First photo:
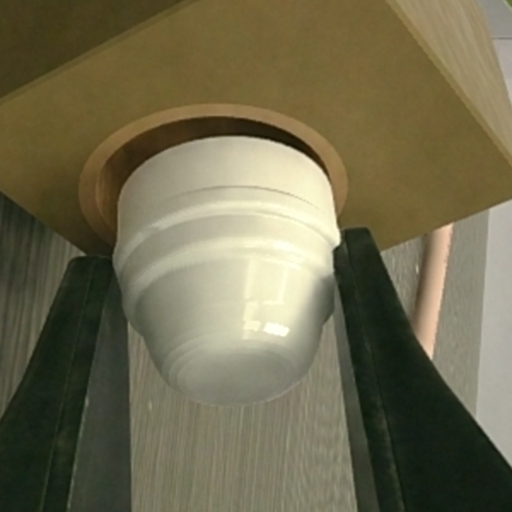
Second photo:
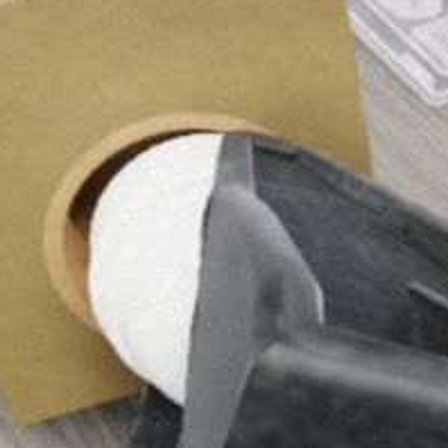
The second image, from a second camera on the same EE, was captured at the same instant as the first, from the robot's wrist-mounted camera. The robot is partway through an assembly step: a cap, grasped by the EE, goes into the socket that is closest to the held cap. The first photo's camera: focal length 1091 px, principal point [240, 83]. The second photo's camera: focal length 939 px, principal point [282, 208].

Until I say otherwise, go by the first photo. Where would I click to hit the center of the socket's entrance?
[213, 195]
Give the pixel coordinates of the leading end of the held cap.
[225, 205]
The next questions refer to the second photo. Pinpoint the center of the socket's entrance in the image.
[188, 240]
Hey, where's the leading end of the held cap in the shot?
[204, 234]
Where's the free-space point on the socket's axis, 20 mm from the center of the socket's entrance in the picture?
[206, 320]
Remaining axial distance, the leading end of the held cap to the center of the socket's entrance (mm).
0 mm
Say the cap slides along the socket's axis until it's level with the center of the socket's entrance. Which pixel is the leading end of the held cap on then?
[204, 233]
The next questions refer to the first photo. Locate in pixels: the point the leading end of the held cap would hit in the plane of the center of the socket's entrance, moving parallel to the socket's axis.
[225, 202]
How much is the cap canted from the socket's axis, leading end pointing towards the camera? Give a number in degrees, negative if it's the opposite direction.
1
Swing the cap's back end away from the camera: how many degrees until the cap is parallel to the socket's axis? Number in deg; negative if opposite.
-1
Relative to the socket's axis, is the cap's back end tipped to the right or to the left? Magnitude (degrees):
right, 1°
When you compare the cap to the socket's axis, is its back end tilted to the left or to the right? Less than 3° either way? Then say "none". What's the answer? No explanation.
none
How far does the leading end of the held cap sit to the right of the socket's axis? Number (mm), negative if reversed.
2
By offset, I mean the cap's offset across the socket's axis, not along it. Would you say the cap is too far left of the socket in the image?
No
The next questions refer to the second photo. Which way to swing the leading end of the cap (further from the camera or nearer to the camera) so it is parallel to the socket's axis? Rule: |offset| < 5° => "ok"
ok
